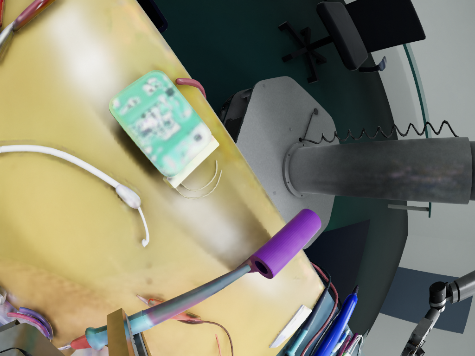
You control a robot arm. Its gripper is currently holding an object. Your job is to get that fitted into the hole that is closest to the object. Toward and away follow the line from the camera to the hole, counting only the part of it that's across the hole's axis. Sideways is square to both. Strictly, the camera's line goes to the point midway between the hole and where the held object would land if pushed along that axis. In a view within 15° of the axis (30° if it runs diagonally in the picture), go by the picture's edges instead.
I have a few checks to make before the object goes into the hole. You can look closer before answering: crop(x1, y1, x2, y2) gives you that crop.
crop(200, 220, 300, 320)
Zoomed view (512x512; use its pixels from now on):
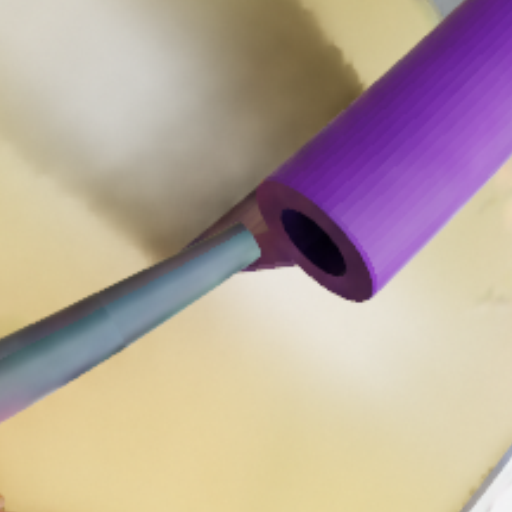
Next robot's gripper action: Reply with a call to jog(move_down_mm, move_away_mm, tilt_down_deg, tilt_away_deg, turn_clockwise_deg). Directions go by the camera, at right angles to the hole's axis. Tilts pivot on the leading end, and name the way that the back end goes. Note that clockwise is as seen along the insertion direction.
jog(5.6, -4.8, 9, -6, 0)
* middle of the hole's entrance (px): [313, 243]
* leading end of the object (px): [249, 239]
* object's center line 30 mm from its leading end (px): [37, 360]
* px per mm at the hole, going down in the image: 8.1
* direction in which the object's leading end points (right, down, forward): [0.85, -0.39, 0.36]
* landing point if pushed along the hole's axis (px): [272, 219]
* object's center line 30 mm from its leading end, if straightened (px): [61, 391]
